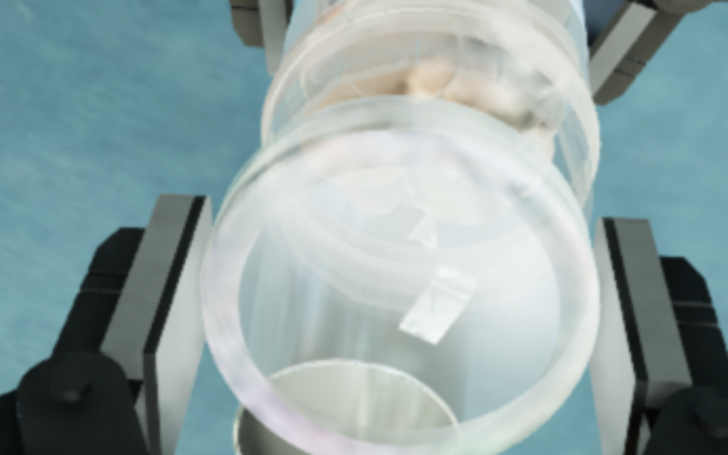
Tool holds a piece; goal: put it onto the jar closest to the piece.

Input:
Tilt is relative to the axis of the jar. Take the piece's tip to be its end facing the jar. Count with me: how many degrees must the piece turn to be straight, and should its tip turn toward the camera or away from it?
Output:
10 degrees, toward the camera.
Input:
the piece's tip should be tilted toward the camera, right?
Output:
yes
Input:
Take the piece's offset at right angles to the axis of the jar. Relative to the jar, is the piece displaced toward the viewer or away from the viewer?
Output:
Away from the viewer
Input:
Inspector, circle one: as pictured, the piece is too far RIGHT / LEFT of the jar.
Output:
Left
